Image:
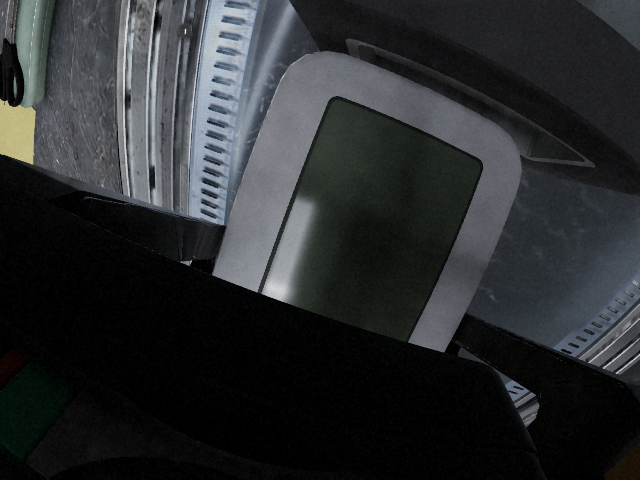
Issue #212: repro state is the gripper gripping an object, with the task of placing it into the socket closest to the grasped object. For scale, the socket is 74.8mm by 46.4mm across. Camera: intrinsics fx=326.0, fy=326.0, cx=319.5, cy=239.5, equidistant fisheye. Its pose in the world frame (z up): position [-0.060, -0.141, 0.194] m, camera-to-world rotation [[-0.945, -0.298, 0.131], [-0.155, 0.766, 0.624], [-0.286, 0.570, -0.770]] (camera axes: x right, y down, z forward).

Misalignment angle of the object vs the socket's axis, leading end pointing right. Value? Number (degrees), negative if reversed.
-2

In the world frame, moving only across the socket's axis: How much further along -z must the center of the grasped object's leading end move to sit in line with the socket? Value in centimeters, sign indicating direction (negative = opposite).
-0.2

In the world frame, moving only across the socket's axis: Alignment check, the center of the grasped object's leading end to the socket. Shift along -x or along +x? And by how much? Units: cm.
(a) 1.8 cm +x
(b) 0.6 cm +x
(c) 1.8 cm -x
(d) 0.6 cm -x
c

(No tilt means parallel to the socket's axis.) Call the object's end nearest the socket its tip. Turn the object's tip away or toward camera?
toward

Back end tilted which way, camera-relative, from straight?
Toward the camera.

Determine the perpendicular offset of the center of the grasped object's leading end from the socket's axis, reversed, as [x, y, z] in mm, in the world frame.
[-18.3, 1.7, 1.6]

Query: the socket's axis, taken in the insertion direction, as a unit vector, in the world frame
[-0.12, -0.92, -0.37]

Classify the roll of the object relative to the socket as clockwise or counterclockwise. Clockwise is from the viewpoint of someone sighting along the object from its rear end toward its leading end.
clockwise

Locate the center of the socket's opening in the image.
(465, 108)

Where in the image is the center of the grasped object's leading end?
(407, 102)

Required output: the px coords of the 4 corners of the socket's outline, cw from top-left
(357, 42), (589, 162), (526, 156), (363, 79)

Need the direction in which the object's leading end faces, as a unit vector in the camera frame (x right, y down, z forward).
[0.36, -0.92, -0.18]

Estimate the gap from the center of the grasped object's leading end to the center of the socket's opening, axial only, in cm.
0.6 cm

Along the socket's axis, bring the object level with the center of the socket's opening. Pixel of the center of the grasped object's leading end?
(414, 86)
